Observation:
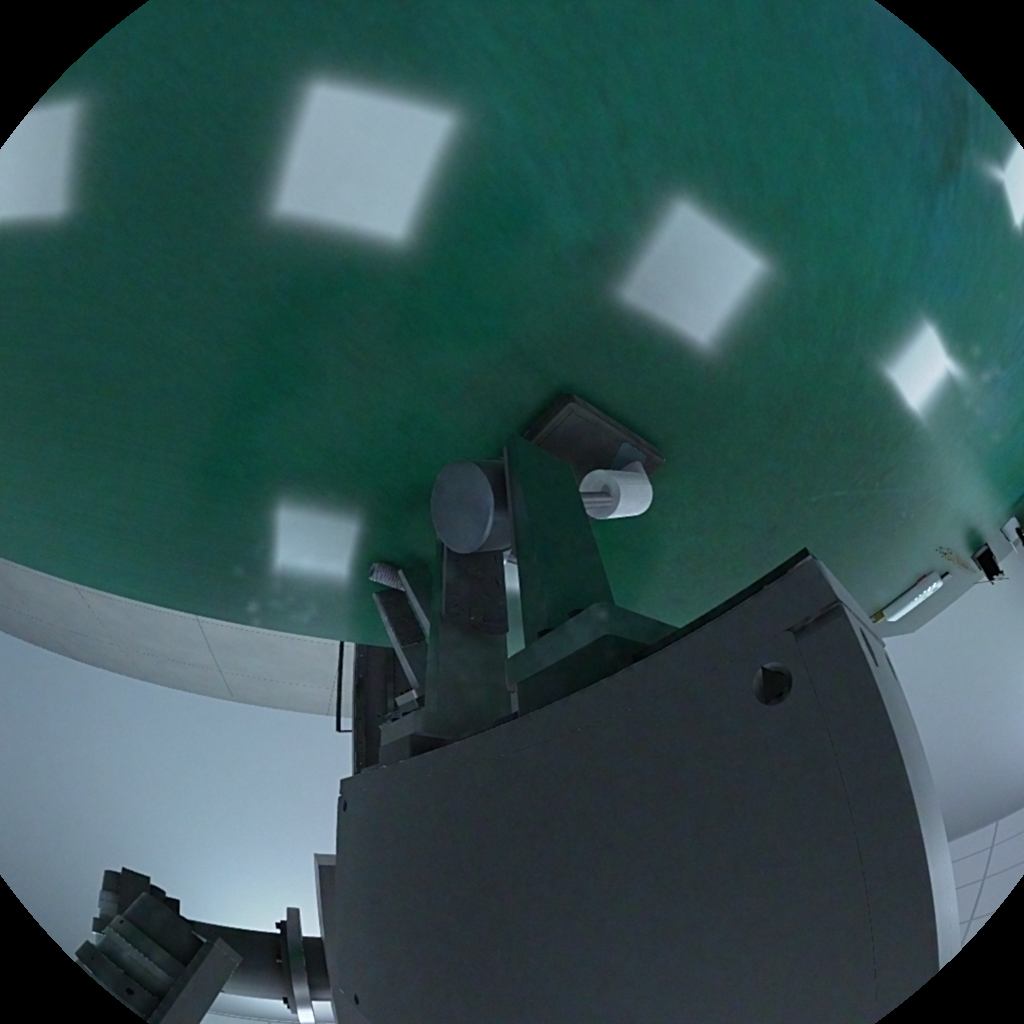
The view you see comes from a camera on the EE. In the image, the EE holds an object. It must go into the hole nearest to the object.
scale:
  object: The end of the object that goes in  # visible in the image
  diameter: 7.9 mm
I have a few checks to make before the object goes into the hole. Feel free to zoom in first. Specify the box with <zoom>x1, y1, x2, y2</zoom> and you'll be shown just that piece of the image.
<zoom>530, 440, 630, 540</zoom>
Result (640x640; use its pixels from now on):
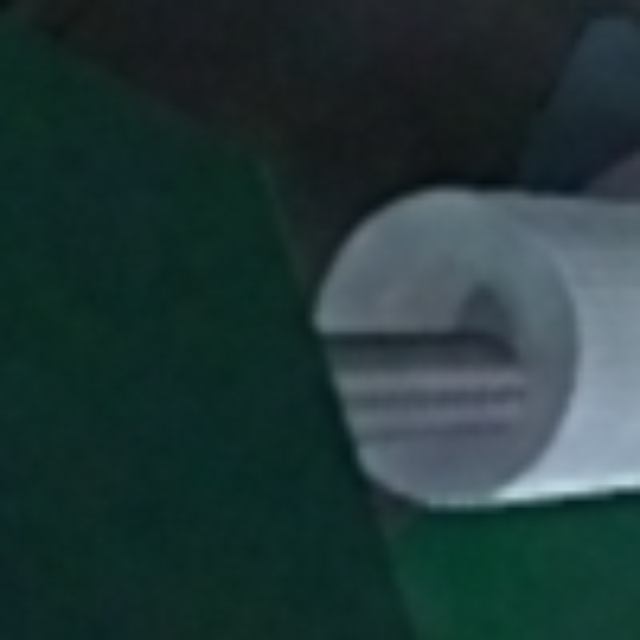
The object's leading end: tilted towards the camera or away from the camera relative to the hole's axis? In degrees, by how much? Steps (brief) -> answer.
If it were straight, the object would be seen about 30° from end-on
It's seen about 29° from end-on
Its tail end leans 30 - 29 = 1° towards the camera, so its leading end points away from the camera
=> away, 1°
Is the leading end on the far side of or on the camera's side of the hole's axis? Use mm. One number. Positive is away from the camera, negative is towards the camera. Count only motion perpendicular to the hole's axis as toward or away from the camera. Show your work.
Leading end at (478, 383), hole at (443, 347)
Gap along the axis ≈ 0.4 mm
Pushed straight in, it lands at (481, 383)
Its miss has a component of 36.5 px towards the camera
Scale that way ≈ 11.54 px/mm
Offset = 36.5 / 11.54 = 3.2 mm
=> -3.2
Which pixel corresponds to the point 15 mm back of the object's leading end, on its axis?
(375, 388)
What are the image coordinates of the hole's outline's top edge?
(440, 257)
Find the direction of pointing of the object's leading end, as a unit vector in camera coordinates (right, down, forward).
[0.66, -0.04, 0.75]
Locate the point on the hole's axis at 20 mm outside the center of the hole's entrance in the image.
(297, 350)
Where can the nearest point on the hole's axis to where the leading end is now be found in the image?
(441, 347)
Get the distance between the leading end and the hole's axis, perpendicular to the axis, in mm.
4.2 mm
